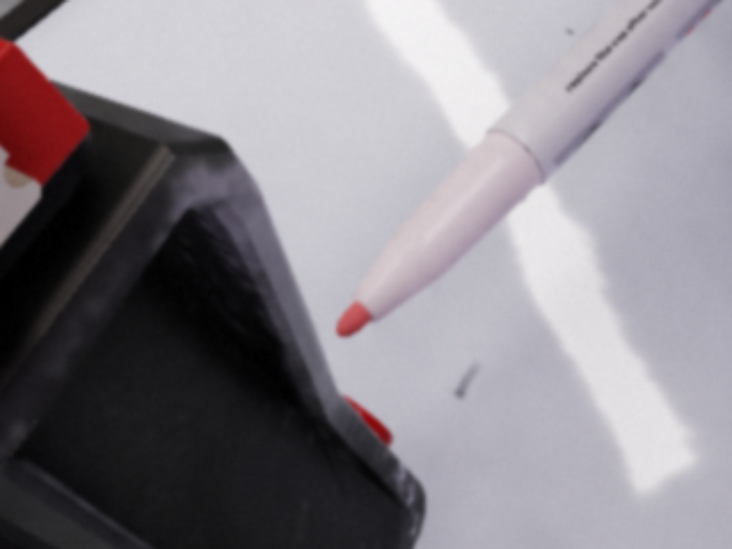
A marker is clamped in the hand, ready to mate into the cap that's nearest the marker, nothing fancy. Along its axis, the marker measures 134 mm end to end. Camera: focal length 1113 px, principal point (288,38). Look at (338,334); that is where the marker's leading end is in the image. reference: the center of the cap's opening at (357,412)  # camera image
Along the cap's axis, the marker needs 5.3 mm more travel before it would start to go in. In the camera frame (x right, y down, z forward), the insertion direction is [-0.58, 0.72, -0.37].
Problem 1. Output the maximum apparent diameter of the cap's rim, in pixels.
76 px

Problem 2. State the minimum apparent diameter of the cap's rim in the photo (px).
12 px

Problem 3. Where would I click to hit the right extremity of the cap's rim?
(388,435)

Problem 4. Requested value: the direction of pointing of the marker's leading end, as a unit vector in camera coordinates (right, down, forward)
[-0.71, 0.61, -0.35]

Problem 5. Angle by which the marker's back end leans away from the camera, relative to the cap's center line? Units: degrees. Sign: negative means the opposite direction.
+2

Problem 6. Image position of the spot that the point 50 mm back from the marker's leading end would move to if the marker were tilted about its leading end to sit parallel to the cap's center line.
(546,33)

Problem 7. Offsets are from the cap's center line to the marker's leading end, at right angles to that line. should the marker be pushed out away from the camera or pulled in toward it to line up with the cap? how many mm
pushed out away from the camera, 4 mm

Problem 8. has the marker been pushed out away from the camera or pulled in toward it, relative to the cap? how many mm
pulled in toward the camera, 4 mm

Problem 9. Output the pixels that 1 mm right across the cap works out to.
8.6

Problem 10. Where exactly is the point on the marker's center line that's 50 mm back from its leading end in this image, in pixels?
(594,76)

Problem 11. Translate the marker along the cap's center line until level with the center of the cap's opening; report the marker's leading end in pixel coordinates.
(312,372)

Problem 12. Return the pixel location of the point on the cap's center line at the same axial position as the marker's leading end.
(382,375)

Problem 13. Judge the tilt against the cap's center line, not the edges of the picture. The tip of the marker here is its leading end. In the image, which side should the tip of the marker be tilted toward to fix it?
Right

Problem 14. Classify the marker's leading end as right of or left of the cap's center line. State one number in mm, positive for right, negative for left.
-7

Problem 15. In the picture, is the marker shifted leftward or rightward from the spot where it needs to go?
It's shifted leftward.
